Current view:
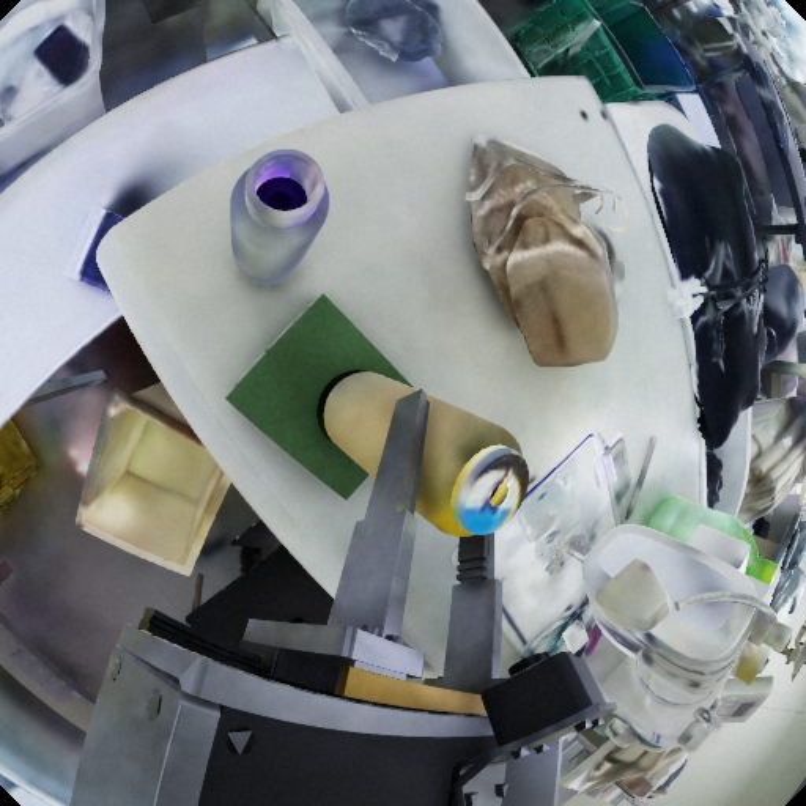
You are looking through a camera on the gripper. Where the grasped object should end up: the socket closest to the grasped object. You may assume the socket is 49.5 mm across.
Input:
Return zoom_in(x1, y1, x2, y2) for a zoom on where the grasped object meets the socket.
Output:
zoom_in(210, 250, 550, 590)
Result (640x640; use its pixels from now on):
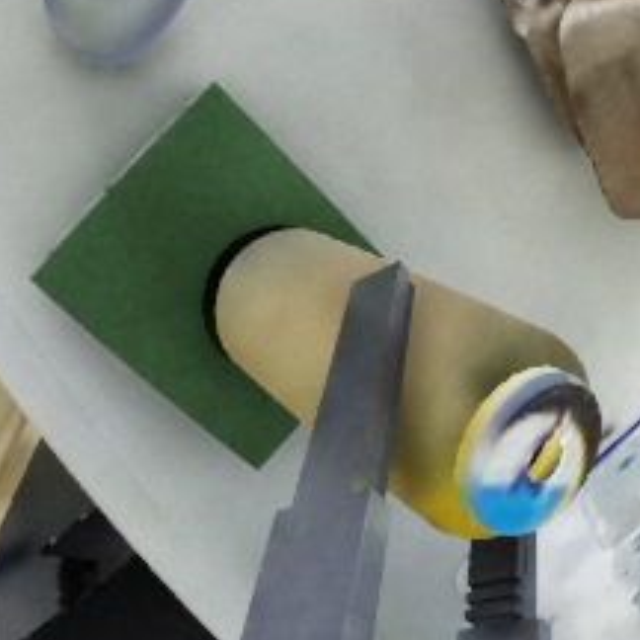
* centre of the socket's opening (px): (278, 302)
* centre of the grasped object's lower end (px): (284, 303)
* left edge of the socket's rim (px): (202, 308)
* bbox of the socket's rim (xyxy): [202, 225, 350, 377]
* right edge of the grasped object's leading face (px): (350, 295)
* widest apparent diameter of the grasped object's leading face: 149 px
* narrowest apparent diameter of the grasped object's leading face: 130 px
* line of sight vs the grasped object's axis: 29.1 degrees
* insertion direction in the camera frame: [-0.38, -0.16, 0.91]

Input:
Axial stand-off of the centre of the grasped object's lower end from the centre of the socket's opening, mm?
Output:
Hard to tell at this size: about 0 to 20 mm. A closer look would help.
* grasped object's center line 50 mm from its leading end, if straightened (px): (340, 339)
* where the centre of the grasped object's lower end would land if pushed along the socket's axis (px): (280, 300)

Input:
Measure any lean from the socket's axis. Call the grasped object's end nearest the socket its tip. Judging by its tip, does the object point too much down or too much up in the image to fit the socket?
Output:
up

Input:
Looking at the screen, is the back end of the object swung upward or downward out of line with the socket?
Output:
downward
